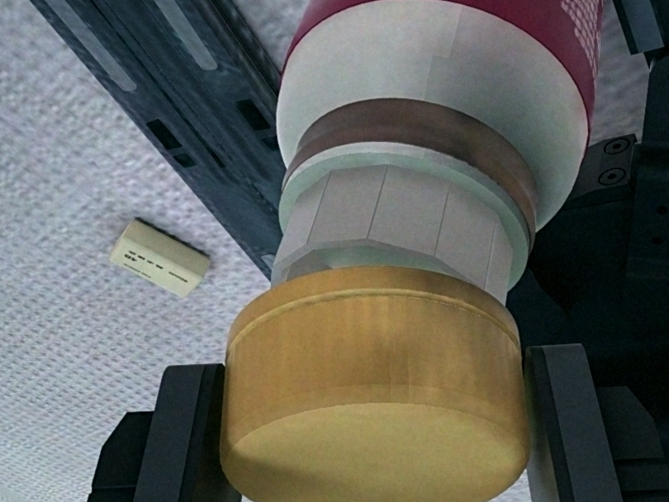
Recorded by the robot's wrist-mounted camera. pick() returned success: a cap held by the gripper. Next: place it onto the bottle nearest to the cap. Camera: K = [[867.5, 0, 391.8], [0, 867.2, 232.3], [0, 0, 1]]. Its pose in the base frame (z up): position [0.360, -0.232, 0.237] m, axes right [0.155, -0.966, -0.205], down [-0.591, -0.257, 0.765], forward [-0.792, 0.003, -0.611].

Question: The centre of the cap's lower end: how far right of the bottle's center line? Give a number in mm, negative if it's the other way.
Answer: 0.1
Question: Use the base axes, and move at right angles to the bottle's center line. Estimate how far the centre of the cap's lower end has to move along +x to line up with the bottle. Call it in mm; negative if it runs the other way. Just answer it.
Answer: -0.8
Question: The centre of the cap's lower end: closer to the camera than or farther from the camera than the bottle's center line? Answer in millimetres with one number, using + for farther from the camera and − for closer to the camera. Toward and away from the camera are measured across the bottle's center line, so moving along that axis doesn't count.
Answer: -0.8
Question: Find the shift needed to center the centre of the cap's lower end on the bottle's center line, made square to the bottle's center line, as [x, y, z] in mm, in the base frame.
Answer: [-0.8, 0.1, 0.0]
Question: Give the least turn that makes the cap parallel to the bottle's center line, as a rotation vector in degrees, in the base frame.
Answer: [-14, -1, 0]
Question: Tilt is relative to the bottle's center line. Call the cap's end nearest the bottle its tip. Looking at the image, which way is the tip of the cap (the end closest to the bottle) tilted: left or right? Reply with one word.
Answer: left
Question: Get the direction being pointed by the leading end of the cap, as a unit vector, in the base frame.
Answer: [-0.03, 0.23, -0.97]
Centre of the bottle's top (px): [381, 313]
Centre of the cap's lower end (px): [373, 348]
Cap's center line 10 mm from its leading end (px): [374, 415]
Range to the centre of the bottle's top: 12.5 cm
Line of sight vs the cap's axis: 59.7 deg
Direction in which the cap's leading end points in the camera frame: [-0.03, -0.79, 0.61]
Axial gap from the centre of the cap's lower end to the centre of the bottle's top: 6.4 mm
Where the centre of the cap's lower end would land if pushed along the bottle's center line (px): [383, 310]
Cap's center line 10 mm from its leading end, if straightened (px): [356, 413]
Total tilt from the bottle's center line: 13.6 deg
